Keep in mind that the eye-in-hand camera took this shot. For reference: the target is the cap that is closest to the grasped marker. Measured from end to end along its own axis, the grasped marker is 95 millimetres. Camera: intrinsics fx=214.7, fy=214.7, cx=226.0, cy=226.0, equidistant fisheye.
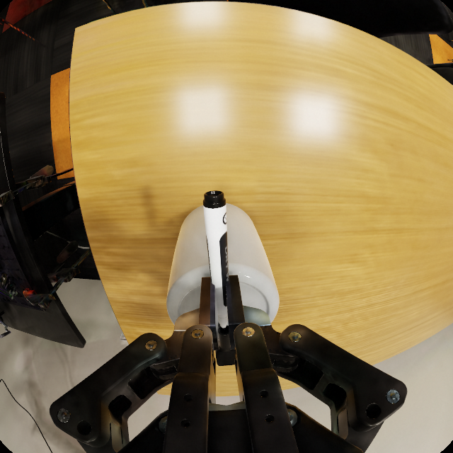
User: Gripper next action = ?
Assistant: Tilt the grasped marker's rear end 2° away from the camera, pivoting on its leading end. Shift the grasped marker 2 mm away from the camera. Then guide it straight in.
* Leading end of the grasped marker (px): [223, 329]
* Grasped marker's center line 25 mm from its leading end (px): [221, 305]
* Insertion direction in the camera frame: [0.05, 0.92, 0.40]
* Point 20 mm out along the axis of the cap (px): [222, 310]
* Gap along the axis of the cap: 3 mm
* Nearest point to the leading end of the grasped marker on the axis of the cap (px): [224, 327]
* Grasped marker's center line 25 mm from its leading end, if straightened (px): [221, 304]
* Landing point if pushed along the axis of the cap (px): [224, 331]
